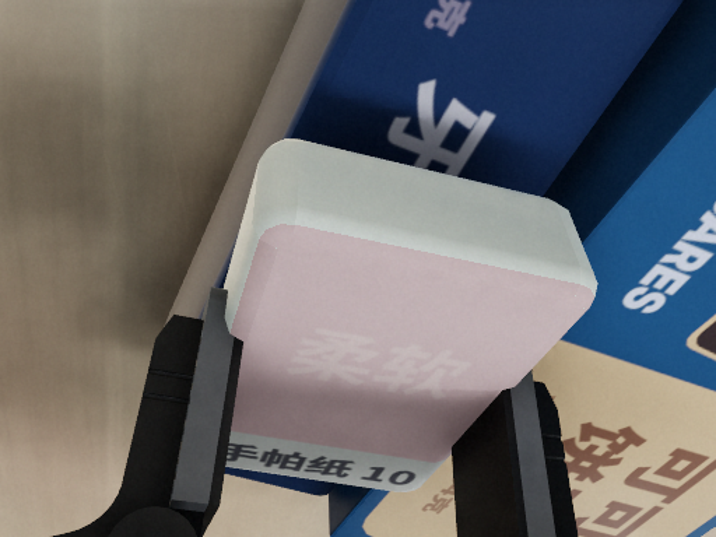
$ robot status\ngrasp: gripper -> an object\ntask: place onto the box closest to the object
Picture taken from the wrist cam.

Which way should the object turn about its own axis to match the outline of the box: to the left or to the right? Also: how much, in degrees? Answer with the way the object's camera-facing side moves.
right, 5°
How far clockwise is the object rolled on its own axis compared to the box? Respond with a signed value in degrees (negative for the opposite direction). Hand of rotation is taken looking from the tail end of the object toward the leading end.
-5
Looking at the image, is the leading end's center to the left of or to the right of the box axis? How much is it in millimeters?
0 mm
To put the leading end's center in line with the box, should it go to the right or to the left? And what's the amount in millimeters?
0 mm
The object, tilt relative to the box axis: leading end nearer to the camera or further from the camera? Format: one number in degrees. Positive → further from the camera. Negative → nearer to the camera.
-8
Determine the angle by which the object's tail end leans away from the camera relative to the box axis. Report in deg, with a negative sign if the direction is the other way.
8
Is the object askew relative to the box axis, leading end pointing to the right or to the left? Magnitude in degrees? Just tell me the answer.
right, 1°
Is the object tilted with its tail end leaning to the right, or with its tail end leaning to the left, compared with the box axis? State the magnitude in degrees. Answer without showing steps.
left, 1°
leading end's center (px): [356, 299]
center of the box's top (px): [353, 271]
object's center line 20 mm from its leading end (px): [357, 384]
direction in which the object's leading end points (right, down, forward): [-0.01, -0.73, 0.68]
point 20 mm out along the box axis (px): [355, 338]
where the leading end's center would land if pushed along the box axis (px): [355, 271]
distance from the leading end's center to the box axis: 0 mm
